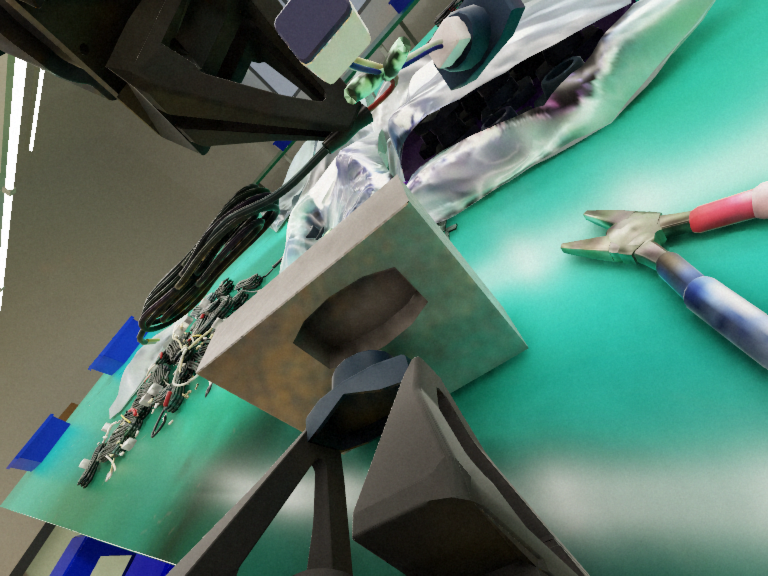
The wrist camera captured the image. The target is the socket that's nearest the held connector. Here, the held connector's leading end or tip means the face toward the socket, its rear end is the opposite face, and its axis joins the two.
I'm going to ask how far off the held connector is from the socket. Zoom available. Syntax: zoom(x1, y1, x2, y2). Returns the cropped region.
zoom(210, 220, 450, 460)
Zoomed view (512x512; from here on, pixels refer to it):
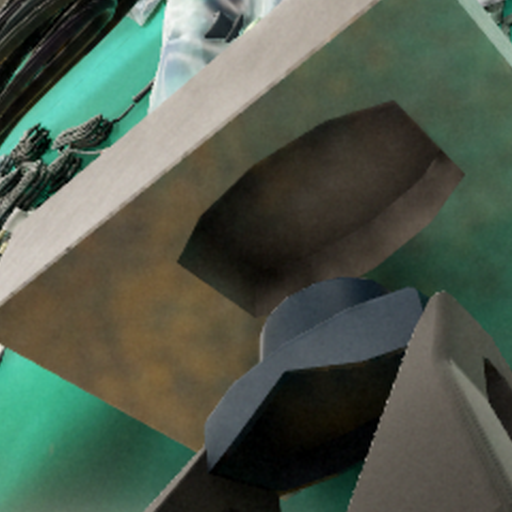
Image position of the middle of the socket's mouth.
x=318, y=219
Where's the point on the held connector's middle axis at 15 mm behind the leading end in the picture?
x=339, y=382
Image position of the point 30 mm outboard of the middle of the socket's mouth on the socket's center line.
x=324, y=339
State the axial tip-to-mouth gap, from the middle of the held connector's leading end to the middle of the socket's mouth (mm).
7.1
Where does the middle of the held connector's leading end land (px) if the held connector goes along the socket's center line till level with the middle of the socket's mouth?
x=324, y=289
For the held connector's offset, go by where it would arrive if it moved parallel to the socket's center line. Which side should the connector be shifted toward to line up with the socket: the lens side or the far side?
the lens side
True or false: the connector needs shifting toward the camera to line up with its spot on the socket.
True
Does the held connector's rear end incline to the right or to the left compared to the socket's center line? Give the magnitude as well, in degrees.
7° right
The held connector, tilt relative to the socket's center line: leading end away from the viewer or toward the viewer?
Toward
